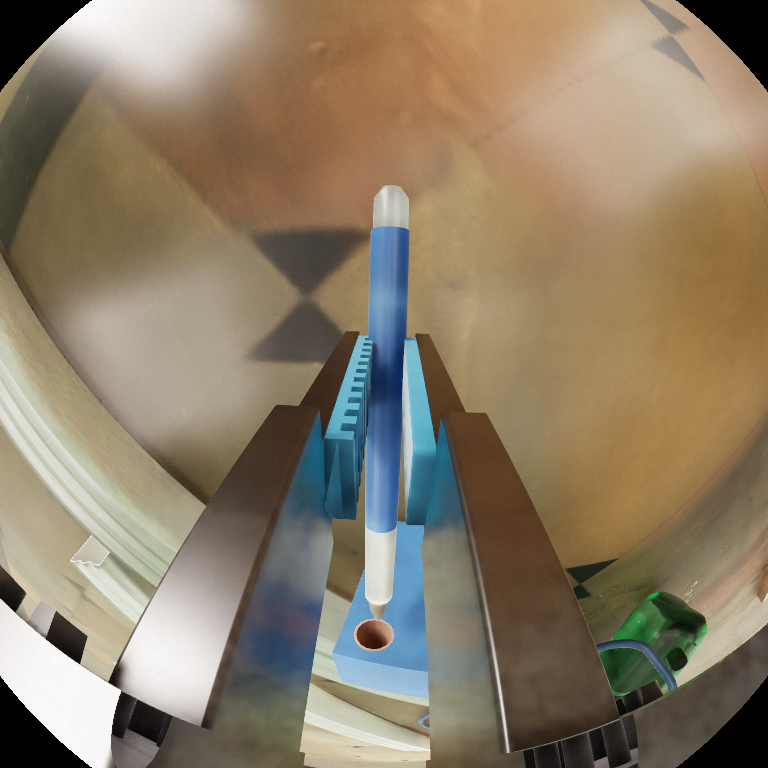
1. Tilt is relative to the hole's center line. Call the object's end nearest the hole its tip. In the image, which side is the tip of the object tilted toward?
Left
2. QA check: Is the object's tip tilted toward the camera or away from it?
The tip is tilted 8° toward the camera.
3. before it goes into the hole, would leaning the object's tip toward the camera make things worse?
yes
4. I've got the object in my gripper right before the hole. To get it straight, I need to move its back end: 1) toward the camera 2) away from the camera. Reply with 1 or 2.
1
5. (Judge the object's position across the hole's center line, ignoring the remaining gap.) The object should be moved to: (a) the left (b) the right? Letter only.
a
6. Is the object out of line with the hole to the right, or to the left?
right
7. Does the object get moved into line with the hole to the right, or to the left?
left
